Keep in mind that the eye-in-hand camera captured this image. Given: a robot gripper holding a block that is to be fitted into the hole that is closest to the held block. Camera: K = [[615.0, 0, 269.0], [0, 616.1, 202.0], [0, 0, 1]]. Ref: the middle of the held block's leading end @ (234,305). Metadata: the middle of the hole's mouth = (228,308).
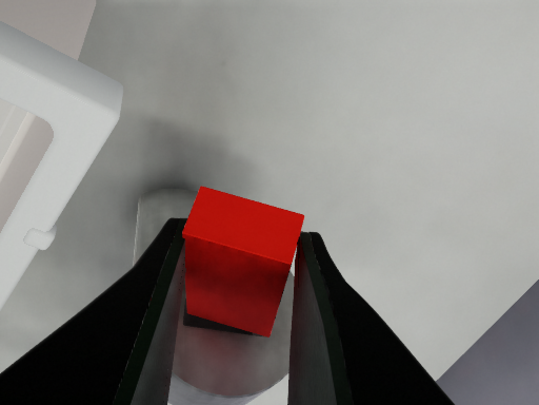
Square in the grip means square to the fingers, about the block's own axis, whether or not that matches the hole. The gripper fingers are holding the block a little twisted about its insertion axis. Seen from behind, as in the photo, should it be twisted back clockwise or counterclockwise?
Counterclockwise
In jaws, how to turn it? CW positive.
-12°
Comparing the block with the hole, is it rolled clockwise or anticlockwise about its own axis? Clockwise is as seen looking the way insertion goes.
clockwise
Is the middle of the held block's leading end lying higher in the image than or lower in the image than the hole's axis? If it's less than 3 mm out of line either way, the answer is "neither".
neither
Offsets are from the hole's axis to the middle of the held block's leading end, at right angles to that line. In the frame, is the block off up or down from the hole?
down
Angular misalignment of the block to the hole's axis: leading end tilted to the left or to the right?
right
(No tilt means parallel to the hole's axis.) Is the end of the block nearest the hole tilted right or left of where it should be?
right
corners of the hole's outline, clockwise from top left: (187,278), (269,292), (268,337), (182,325)
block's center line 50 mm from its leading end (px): (244,224)
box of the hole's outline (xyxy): [182, 278, 269, 337]
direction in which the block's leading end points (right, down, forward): [-0.09, 0.50, 0.86]
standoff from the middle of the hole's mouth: 4.5 mm
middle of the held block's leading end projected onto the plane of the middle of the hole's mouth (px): (229,310)
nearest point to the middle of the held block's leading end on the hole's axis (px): (232,302)
